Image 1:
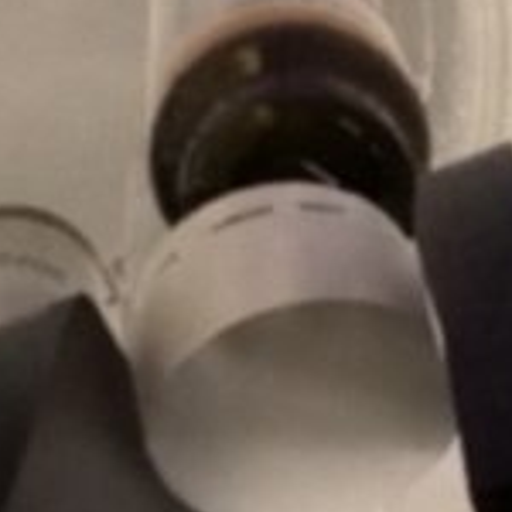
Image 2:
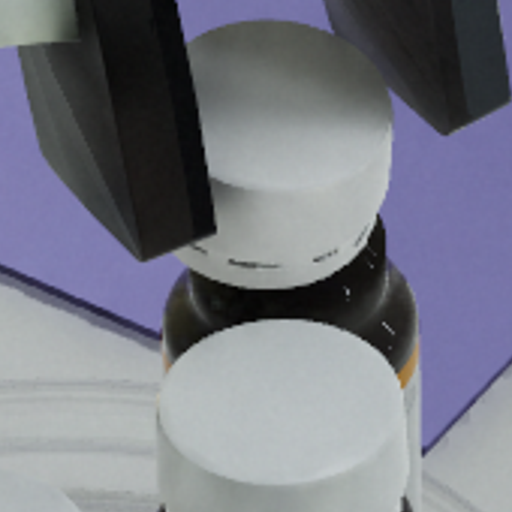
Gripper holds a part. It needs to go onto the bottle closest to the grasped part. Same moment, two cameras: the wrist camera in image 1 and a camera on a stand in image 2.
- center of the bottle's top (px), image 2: (286, 240)

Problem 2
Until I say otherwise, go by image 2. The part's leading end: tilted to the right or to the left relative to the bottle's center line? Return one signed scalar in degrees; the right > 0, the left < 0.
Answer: -6
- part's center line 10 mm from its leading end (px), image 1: (301, 391)
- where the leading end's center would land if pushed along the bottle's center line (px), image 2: (263, 266)
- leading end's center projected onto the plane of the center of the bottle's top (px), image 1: (269, 250)

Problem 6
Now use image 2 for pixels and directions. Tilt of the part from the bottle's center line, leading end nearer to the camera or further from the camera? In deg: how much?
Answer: 8° further
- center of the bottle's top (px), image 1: (301, 212)
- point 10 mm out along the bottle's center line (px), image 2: (283, 157)
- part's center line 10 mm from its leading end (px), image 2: (269, 129)
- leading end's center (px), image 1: (276, 299)
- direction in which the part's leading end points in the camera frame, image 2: [0.04, 0.61, 0.79]
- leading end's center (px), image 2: (261, 204)

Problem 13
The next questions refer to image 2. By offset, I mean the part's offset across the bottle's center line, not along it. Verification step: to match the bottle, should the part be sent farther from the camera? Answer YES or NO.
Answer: YES
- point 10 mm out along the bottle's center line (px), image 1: (314, 275)

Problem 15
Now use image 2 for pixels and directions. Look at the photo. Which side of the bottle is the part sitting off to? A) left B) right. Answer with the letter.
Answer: A

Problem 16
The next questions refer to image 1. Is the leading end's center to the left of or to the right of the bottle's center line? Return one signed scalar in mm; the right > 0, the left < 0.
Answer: -3.0

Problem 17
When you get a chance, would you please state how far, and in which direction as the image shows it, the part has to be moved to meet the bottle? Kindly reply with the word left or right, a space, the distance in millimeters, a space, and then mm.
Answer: right 3.0 mm

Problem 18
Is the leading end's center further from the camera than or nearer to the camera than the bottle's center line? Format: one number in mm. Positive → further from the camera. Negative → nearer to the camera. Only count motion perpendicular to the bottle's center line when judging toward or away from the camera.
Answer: +2.8
